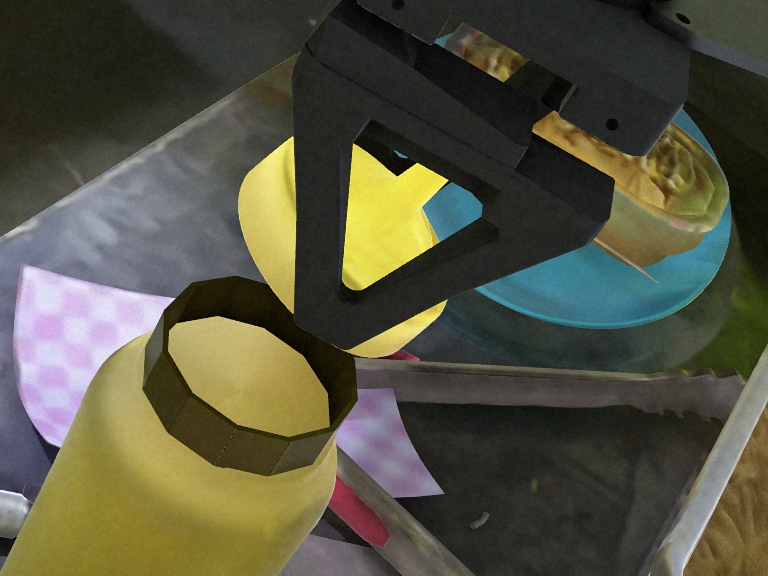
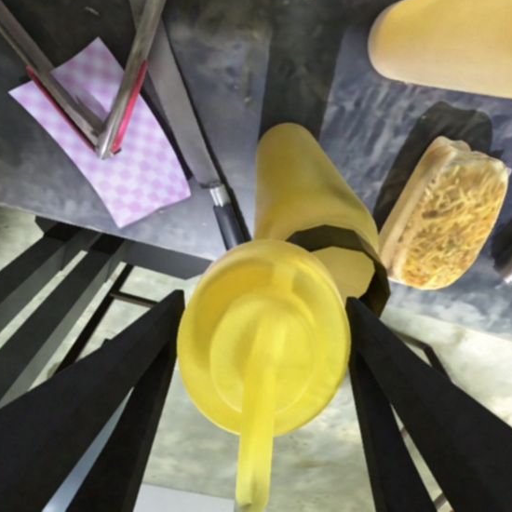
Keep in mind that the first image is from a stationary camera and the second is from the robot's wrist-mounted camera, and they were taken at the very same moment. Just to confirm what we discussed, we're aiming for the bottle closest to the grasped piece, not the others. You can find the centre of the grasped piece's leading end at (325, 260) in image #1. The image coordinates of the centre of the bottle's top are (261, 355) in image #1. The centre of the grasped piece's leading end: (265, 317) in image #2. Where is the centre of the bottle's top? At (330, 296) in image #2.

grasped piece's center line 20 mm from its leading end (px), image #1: (380, 215)
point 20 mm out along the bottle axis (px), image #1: (294, 299)
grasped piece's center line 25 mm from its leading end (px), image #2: (261, 370)
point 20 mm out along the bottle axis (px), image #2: (343, 342)
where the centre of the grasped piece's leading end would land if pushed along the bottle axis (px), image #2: (264, 289)
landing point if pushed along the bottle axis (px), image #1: (304, 294)
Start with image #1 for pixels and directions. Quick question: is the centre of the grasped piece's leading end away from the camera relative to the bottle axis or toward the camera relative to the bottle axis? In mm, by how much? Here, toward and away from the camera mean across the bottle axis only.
away, 27 mm
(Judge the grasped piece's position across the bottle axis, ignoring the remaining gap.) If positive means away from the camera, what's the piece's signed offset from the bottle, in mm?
+27 mm
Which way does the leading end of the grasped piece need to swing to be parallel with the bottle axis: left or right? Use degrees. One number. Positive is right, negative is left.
+17
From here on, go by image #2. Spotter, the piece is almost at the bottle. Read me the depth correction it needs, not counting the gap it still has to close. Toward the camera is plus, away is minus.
-9 mm
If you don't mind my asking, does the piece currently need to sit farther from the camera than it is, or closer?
farther
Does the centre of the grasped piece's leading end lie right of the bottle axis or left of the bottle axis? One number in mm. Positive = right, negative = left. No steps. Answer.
-25
